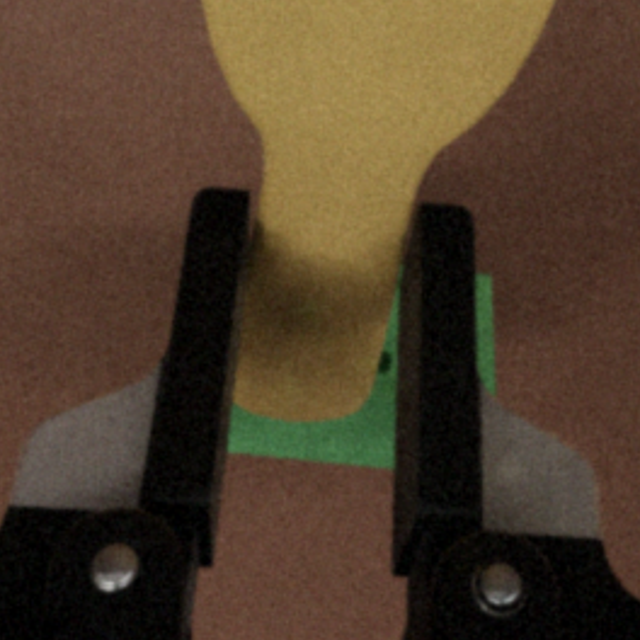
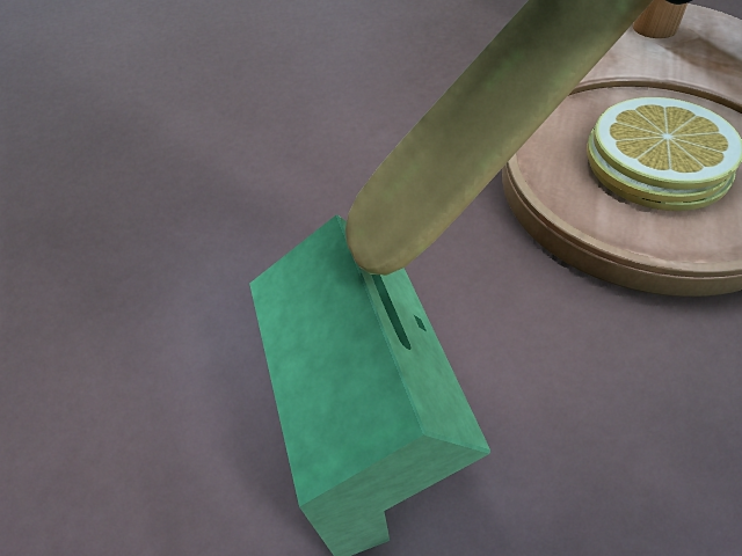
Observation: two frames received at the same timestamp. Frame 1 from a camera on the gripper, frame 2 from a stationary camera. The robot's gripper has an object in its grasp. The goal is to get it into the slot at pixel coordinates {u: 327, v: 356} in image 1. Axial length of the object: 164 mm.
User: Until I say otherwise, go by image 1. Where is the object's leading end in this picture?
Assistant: (293,412)

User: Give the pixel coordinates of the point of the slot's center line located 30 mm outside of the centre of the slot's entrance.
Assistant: (356,274)

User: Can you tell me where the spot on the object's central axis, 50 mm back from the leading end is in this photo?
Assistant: (313,322)

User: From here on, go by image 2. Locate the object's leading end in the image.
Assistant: (353,256)

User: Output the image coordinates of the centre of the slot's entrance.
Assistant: (387,303)

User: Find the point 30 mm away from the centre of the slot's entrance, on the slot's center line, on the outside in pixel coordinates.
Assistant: (497,226)

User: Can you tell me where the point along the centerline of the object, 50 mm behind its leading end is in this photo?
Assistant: (527,64)

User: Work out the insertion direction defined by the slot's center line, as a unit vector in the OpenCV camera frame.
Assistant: [-0.77, 0.56, 0.30]

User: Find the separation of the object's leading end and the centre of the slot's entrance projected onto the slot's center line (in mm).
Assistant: 2.2 mm

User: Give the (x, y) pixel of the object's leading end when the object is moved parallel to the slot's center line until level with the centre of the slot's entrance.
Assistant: (346,262)

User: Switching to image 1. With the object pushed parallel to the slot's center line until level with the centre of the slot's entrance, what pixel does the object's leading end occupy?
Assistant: (291,418)

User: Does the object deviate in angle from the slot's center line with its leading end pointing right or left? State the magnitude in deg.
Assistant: Right, 1.3°

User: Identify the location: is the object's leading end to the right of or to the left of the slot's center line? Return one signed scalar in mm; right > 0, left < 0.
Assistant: -2.6

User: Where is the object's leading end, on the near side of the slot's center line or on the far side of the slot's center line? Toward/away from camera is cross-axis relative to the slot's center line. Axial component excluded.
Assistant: Near side

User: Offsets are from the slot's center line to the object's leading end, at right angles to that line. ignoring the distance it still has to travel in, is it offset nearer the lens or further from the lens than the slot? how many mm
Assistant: nearer the lens, 14.4 mm

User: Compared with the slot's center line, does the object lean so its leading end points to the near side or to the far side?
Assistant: Far side

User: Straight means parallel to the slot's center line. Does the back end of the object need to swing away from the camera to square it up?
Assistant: Yes

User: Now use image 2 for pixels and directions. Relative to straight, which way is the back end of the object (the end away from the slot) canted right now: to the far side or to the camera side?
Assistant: Camera side

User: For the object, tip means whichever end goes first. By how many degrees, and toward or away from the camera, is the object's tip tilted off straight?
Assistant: 6.1 degrees, away from the camera.
